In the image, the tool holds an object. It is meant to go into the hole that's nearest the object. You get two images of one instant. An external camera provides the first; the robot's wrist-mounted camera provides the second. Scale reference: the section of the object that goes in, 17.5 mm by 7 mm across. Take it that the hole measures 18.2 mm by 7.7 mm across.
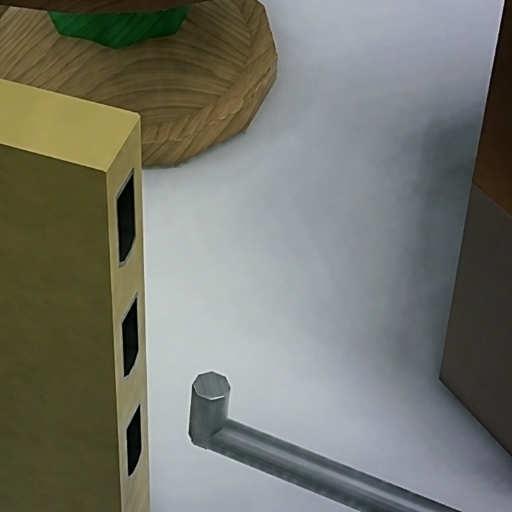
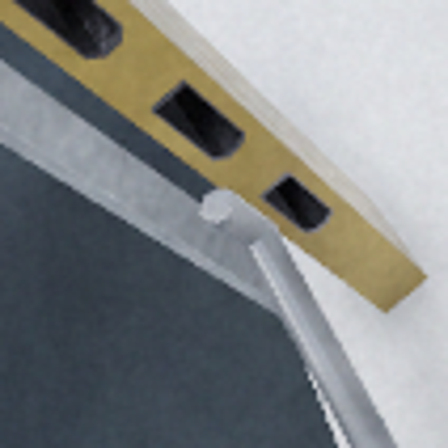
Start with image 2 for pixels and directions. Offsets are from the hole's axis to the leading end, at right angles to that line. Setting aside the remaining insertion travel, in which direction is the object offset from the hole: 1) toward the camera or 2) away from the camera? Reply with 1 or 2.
2
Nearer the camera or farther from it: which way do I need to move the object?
Nearer the camera.
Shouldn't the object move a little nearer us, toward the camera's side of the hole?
Yes
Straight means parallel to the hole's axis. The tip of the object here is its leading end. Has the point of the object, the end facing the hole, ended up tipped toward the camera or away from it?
Toward the camera
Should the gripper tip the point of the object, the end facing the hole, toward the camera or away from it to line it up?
Away from it
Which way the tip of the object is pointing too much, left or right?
It points too much to the right.
